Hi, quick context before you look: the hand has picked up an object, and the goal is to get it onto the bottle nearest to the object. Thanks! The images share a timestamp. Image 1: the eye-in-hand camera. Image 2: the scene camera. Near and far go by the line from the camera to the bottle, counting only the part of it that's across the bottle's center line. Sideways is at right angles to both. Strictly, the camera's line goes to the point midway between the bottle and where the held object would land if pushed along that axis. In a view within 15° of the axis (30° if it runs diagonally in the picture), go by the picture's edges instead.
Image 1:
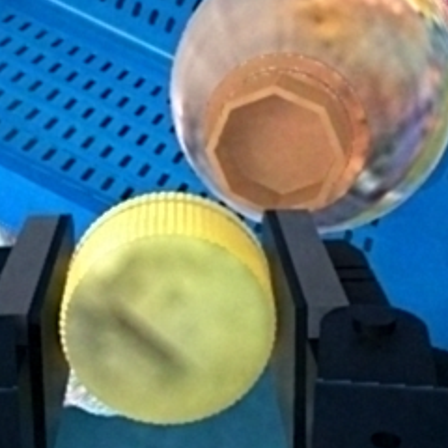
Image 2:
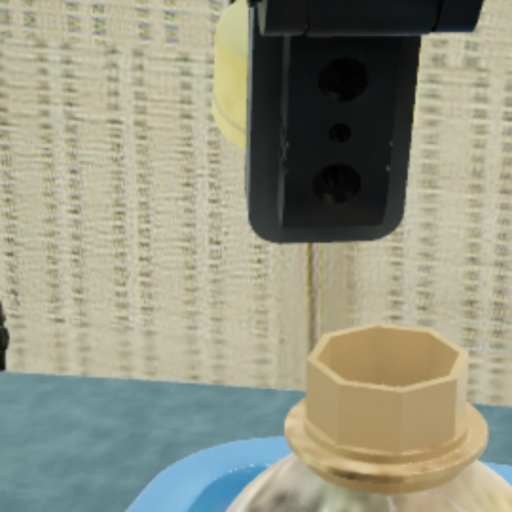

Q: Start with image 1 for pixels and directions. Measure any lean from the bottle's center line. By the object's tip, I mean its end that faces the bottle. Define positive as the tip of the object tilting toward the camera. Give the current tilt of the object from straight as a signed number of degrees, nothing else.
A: -7
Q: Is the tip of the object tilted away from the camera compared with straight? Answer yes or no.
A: yes
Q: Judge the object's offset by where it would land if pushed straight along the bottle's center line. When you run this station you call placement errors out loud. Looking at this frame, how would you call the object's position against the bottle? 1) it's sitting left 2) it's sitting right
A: 1
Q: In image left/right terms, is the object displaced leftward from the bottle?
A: Yes
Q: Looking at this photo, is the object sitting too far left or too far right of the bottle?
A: It's sitting too far left.
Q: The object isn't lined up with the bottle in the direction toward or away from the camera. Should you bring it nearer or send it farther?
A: Nearer
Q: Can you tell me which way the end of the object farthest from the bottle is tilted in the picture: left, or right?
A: Right
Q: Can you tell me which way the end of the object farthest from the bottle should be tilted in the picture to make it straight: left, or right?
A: Left
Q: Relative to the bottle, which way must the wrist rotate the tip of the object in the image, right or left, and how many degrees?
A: Right, 14 degrees
